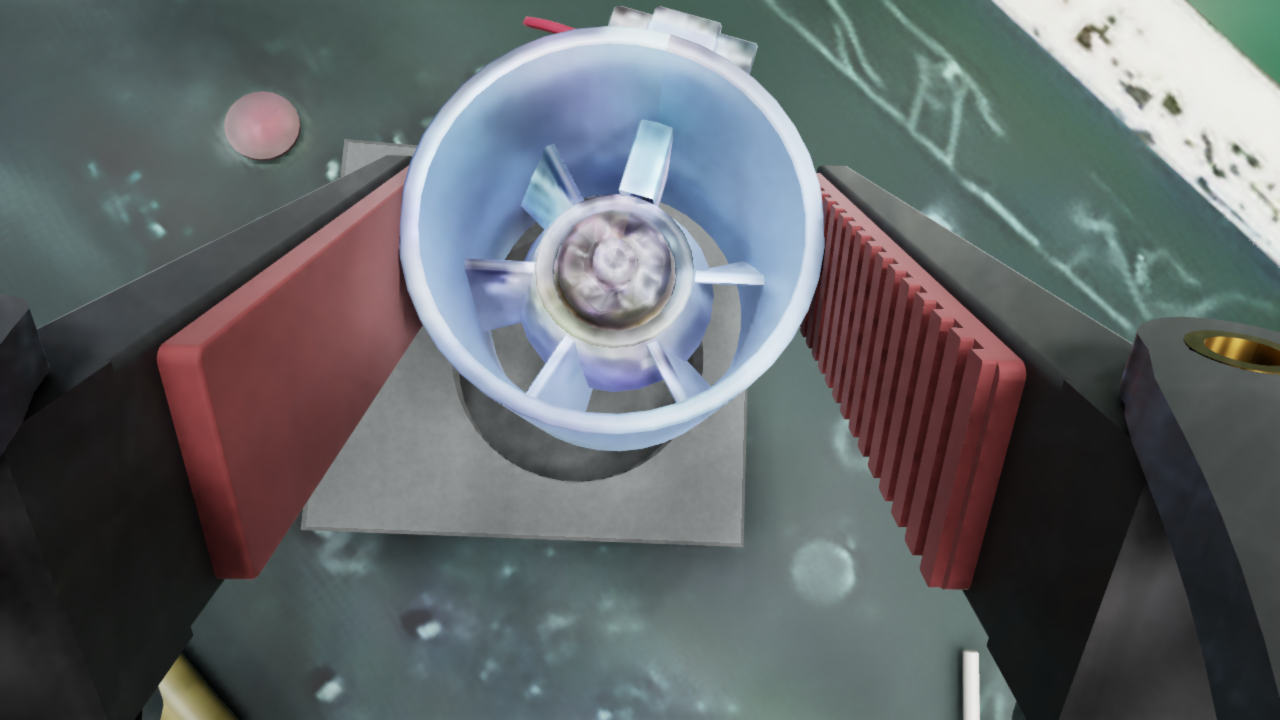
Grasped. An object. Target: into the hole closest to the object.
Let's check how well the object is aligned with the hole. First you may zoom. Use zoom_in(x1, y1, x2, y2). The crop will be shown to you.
zoom_in(430, 120, 910, 600)
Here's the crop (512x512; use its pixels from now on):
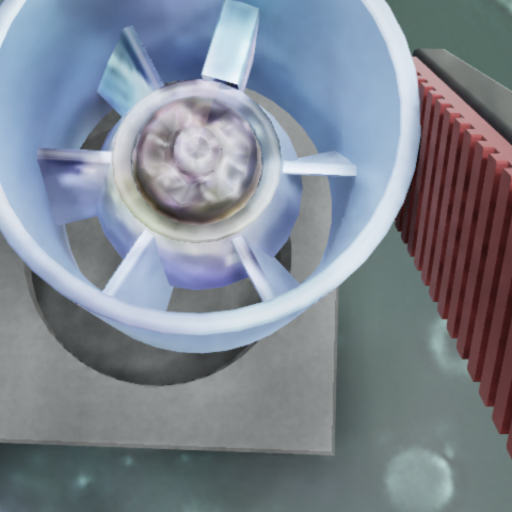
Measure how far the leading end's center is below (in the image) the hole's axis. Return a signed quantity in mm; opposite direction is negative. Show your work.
Leading end at (198, 206), hole at (159, 250)
Gap along the axis ≈ 29.6 mm
Pushed straight in, it lands at (188, 233)
Its miss has a component of 17.1 px up in the image
Scale that way ≈ 4.36 px/mm
Offset = 17.1 / 4.36 = 3.9 mm
So: -3.9
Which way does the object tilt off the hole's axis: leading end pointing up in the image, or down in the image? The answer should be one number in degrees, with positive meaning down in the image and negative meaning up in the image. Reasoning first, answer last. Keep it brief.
Leading end at (198, 206)
50 mm back along its center line: (195, 119)
If it were straight, that would be at (229, 127)
The difference has a component of 6.8 px up in the image
At about 7.37 px/mm, that's 6.8 / 7.37 = 0.9 mm
Its top leans asin(0.9 / 50) = 1° that way, so its leading end points down in the image
So: 1
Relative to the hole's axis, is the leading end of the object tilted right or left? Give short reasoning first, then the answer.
Leading end at (198, 206)
50 mm back along its center line: (195, 119)
If it were straight, that would be at (229, 127)
The difference has a component of 33.7 px left
At about 7.61 px/mm, that's 33.7 / 7.61 = 4.4 mm
Its top leans asin(4.4 / 50) = 5° that way, so its leading end points right
So: Right
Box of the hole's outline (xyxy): [22, 120, 291, 385]
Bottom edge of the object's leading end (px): (197, 353)
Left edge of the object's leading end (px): (51, 206)
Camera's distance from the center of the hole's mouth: 18.4 cm
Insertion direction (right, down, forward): [-0.11, 0.15, 0.98]
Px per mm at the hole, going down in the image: 4.4
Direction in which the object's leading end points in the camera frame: [-0.02, 0.17, 0.99]
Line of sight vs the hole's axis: 9°
